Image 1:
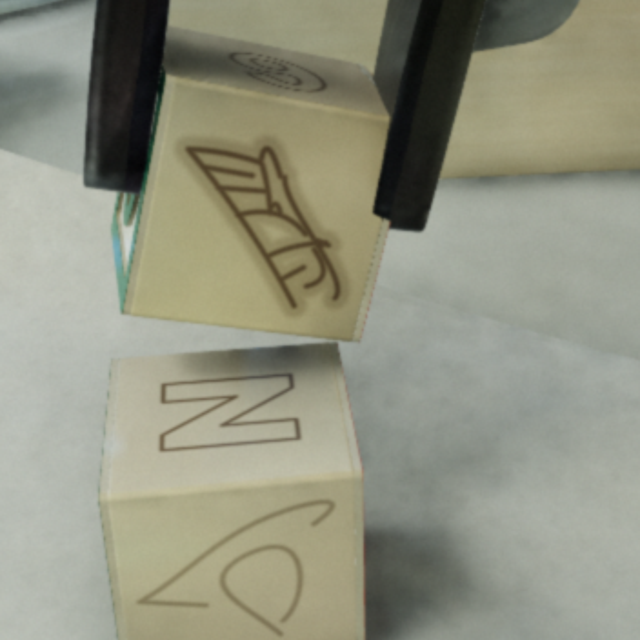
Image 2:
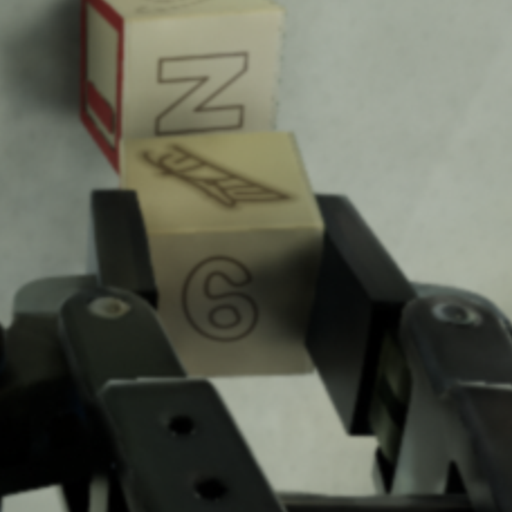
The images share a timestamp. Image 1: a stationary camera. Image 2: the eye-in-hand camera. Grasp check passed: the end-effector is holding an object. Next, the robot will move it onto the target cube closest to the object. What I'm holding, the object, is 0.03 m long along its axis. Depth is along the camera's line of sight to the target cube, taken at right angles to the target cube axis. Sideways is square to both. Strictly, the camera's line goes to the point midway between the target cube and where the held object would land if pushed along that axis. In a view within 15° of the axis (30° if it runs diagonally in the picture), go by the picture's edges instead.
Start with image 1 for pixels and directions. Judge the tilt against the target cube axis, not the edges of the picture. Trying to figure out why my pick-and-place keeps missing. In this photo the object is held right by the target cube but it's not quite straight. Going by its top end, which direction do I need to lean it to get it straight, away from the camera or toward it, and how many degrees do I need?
Toward the camera, 6°
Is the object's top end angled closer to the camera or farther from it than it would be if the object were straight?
It's angled farther from the camera.
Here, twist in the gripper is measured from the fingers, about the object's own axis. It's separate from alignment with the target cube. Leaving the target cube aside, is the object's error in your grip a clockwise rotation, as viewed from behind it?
No
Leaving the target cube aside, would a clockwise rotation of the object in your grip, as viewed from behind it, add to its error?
No
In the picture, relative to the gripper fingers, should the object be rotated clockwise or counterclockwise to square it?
It should be rotated clockwise.
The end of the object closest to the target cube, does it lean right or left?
It leans left.
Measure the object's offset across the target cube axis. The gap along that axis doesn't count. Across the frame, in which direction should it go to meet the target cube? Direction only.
left
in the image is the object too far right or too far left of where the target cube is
too far right
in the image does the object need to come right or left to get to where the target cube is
left
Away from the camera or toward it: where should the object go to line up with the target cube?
Toward it
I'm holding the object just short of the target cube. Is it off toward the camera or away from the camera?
It's off away from the camera.
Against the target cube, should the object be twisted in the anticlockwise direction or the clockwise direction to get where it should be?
clockwise
